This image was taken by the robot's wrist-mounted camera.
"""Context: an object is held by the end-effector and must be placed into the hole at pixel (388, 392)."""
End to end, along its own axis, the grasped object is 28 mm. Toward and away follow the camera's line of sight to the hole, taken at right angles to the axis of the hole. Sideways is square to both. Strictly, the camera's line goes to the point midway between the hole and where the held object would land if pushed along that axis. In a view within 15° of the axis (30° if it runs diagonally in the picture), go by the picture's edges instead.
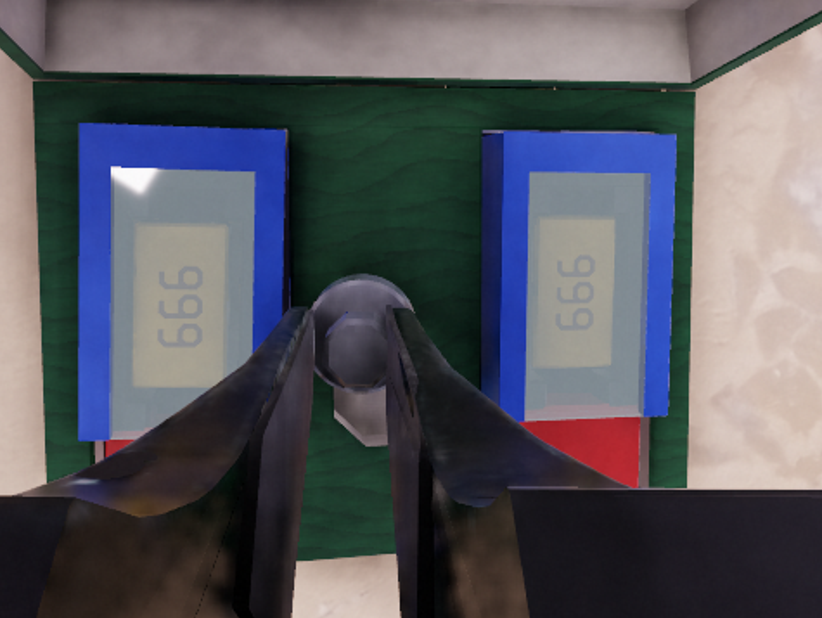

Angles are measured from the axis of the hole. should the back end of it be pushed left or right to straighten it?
right
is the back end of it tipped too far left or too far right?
left
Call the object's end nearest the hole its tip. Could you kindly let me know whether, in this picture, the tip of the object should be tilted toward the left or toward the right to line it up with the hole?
The tip should be tilted toward the left.
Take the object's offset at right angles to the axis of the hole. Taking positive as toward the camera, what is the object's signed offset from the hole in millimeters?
+22 mm
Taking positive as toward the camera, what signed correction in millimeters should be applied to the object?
-22 mm
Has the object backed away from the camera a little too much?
No
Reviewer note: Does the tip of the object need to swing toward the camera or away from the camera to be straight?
The tip needs to swing 4° toward the camera.
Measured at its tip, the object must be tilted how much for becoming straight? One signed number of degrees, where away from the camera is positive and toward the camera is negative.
-4°
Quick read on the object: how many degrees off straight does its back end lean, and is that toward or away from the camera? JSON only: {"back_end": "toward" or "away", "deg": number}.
{"back_end": "toward", "deg": 4}
